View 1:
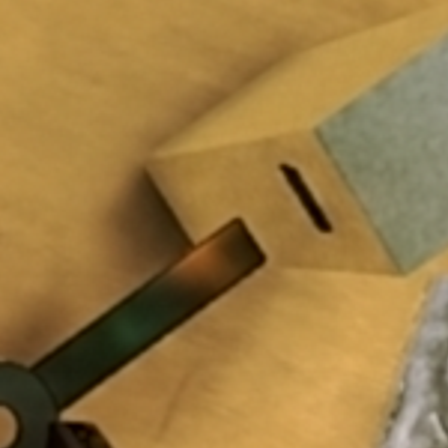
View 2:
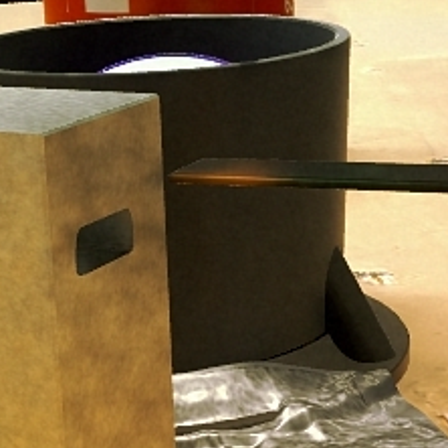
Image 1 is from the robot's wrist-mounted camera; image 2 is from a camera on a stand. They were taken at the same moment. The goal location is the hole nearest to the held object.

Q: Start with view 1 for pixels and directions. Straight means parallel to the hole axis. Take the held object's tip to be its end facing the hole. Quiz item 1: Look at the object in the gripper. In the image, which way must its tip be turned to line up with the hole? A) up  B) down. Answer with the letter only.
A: B
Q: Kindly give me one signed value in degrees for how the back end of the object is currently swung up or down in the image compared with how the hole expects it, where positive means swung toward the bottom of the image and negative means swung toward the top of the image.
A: +2°
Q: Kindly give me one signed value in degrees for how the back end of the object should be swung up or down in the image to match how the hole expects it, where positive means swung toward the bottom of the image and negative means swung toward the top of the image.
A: -2°
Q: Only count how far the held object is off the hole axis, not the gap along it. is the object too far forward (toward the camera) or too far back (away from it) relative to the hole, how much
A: too far forward, 9.8 mm
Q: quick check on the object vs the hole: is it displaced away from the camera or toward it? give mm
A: toward the camera, 9.8 mm
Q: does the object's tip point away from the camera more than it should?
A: yes
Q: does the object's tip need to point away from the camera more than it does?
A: no
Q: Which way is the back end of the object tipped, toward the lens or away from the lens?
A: Toward the lens
